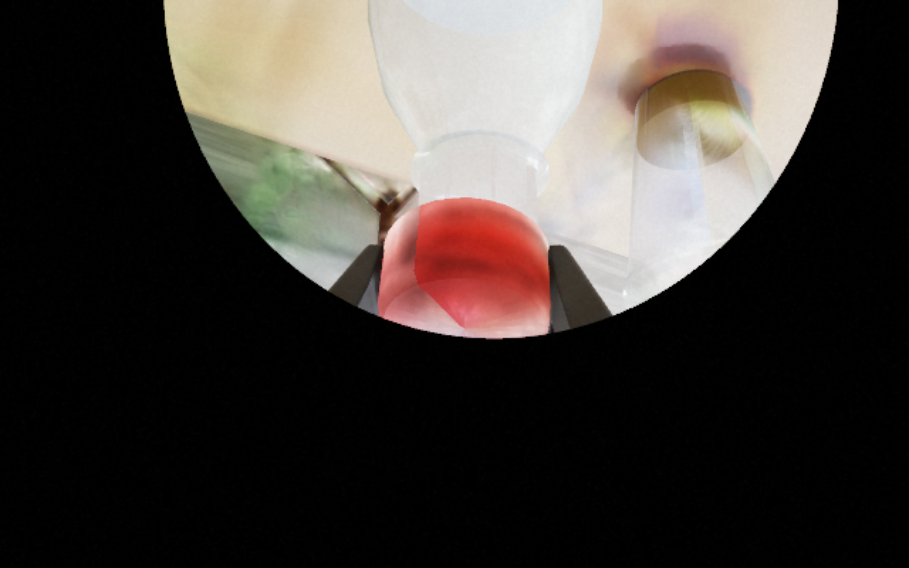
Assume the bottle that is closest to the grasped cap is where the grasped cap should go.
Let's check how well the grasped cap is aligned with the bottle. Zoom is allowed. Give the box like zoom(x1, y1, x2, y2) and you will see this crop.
zoom(320, 20, 750, 450)
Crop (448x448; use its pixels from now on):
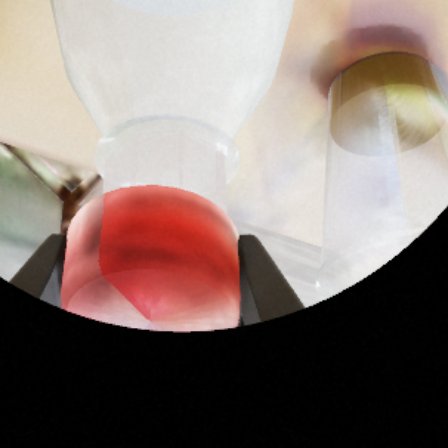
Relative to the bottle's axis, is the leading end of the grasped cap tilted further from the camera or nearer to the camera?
Further
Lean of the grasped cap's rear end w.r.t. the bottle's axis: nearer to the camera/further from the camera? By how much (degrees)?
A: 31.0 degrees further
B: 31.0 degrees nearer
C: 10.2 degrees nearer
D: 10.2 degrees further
C
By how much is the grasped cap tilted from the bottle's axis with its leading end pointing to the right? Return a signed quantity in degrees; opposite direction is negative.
-0.3
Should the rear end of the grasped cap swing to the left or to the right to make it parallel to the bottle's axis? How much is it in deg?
0.3 degrees left
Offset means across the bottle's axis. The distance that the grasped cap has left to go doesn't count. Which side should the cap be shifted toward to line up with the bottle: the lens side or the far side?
the far side
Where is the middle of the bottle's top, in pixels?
(164, 219)
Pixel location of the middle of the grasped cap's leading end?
(153, 246)
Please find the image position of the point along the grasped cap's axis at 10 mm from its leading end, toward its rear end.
(152, 288)
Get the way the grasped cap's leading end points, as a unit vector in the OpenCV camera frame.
[0.03, -0.79, 0.61]
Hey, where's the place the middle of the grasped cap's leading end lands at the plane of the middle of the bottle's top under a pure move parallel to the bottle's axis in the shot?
(155, 183)
